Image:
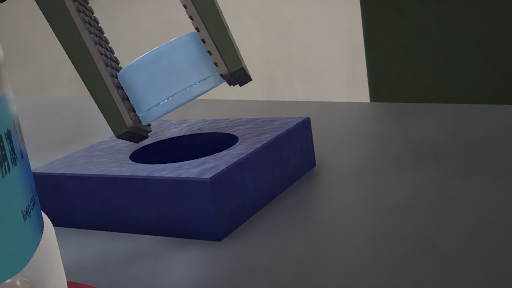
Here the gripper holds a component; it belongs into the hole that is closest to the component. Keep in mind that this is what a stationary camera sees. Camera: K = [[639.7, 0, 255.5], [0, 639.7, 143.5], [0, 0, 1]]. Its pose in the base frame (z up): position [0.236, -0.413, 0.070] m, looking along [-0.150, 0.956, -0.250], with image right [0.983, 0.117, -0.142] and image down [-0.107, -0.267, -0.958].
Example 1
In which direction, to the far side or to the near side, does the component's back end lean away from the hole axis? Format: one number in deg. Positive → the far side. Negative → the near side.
11
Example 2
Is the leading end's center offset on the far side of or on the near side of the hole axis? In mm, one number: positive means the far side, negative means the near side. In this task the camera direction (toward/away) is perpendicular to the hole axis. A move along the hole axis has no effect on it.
0.2
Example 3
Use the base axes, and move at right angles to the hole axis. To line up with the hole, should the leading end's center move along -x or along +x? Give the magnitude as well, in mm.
-x, 2.9 mm
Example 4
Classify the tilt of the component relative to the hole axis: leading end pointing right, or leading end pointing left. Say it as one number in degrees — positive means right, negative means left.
19
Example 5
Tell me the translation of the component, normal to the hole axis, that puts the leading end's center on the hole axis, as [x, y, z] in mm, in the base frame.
[-2.9, -1.0, 0.0]
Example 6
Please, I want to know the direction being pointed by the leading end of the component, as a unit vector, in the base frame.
[0.36, -0.09, -0.93]
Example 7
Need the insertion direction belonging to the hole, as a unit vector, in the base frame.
[0.00, 0.00, -1.00]
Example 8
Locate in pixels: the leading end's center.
(185, 103)
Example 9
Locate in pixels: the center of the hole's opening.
(184, 147)
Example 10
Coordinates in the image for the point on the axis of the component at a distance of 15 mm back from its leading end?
(163, 62)
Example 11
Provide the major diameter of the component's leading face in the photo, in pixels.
95 px
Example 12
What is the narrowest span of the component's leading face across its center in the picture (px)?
2 px
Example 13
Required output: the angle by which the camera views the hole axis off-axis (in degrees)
76°
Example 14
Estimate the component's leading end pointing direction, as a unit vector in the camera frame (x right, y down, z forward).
[0.48, 0.87, 0.09]
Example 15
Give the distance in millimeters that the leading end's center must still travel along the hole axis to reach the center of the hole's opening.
14.6 mm
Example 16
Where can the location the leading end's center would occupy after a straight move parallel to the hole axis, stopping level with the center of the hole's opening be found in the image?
(193, 145)
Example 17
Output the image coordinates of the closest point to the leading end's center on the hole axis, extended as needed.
(176, 104)
